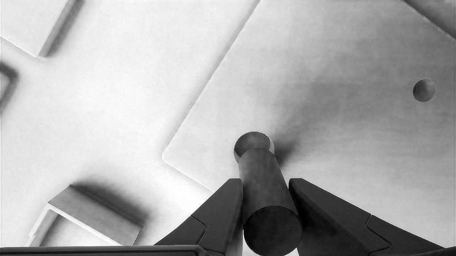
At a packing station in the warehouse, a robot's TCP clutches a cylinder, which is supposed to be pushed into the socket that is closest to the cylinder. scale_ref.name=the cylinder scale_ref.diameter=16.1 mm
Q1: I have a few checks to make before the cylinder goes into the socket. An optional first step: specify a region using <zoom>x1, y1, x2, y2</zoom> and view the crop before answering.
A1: <zoom>180, 86, 350, 256</zoom>
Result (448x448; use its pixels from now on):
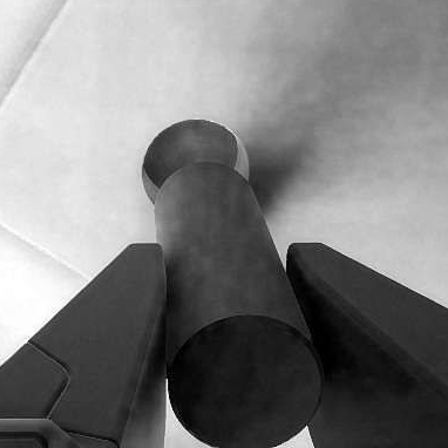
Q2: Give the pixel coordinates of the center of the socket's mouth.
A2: (195, 171)
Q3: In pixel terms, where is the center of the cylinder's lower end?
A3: (205, 209)
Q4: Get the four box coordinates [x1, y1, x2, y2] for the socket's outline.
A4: [143, 119, 248, 222]
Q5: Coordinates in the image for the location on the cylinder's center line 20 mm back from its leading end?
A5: (218, 264)
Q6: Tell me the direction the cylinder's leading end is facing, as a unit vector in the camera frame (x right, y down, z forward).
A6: [0.00, -0.26, 0.97]
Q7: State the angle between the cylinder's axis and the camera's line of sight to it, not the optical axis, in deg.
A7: 22
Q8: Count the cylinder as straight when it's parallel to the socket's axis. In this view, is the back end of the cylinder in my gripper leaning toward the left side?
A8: Yes
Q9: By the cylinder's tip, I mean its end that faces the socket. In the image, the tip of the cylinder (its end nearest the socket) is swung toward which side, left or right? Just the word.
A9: right
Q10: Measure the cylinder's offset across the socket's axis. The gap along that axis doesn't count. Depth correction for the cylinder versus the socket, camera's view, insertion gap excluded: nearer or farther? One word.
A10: nearer
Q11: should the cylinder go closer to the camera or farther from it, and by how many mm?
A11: closer to the camera, 6 mm
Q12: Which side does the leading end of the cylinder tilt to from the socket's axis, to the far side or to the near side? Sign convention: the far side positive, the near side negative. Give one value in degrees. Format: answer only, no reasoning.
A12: -4
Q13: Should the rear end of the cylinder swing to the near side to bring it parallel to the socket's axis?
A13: yes
